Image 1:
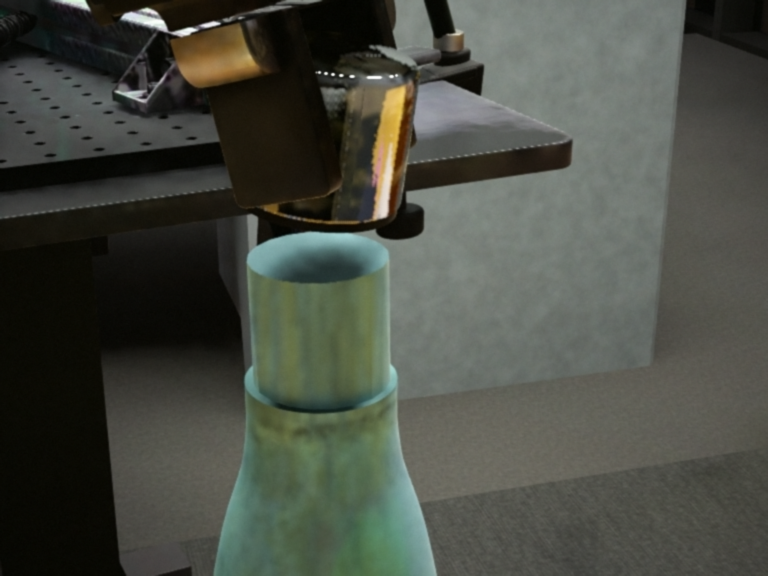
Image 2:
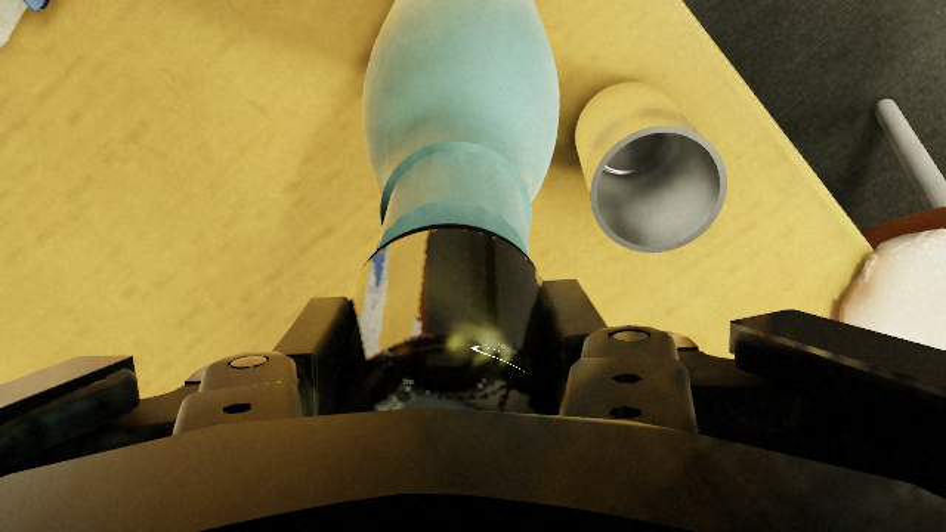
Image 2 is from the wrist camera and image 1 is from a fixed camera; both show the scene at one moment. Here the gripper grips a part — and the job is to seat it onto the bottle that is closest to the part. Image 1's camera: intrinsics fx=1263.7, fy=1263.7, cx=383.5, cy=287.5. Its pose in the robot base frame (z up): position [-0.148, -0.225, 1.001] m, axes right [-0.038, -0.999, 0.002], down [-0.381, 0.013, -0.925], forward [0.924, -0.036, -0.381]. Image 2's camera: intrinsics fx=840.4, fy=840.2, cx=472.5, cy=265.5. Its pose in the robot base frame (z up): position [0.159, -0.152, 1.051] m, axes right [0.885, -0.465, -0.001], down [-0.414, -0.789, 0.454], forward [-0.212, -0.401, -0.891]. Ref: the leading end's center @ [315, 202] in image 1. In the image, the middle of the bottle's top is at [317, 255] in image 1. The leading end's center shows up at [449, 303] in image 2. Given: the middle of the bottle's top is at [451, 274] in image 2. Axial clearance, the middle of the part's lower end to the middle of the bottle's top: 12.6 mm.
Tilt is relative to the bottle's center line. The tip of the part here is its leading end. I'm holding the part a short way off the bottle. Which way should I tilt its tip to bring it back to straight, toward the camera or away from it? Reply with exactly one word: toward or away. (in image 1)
toward
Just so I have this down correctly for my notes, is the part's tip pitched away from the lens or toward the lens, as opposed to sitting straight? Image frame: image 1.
Away
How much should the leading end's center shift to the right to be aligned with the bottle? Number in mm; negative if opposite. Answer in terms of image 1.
0.3
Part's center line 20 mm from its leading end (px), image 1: [325, 115]
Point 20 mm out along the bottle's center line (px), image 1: [316, 170]
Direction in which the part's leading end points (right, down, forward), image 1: [-0.12, 0.90, 0.42]
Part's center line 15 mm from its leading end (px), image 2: [448, 355]
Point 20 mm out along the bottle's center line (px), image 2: [449, 324]
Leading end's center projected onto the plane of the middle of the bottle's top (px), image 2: [451, 272]
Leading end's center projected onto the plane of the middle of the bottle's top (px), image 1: [316, 255]
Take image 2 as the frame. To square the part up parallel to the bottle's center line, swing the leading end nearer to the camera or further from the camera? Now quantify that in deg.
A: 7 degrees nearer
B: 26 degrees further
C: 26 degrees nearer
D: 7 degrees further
D
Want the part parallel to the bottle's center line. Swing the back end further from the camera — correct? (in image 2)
No
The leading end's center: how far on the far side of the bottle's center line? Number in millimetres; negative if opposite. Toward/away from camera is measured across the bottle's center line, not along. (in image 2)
-0.2
